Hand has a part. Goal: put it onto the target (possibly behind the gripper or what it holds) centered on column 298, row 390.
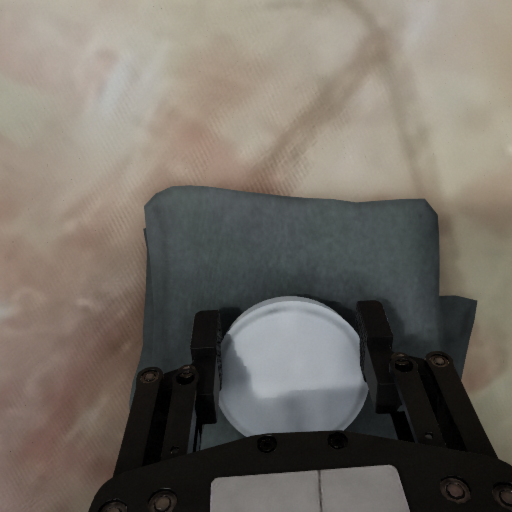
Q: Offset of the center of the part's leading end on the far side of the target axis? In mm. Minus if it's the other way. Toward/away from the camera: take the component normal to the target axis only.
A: -15.0
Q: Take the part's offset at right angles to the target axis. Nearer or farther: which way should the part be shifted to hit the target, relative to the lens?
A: Farther
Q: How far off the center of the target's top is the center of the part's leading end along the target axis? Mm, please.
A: 9.5 mm
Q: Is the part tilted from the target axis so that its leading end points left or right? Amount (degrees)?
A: Left, 1°
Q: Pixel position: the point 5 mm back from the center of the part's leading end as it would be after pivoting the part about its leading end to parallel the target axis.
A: (290, 372)
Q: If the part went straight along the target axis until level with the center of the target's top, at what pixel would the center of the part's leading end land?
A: (287, 353)
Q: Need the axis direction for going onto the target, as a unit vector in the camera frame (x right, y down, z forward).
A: [0.00, -0.23, 0.97]
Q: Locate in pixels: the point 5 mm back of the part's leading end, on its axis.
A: (290, 371)
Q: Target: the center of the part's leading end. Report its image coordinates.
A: (289, 365)
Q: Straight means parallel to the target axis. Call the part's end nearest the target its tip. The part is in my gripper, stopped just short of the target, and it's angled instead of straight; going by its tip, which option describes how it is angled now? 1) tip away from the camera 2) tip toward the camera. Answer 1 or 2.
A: 1
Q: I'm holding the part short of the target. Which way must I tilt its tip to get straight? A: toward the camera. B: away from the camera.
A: A
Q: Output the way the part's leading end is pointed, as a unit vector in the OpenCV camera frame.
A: [0.00, -0.18, 0.98]
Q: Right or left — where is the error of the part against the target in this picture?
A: Left
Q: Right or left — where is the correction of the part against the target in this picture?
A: Right
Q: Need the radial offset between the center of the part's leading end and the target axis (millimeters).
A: 15.1 mm
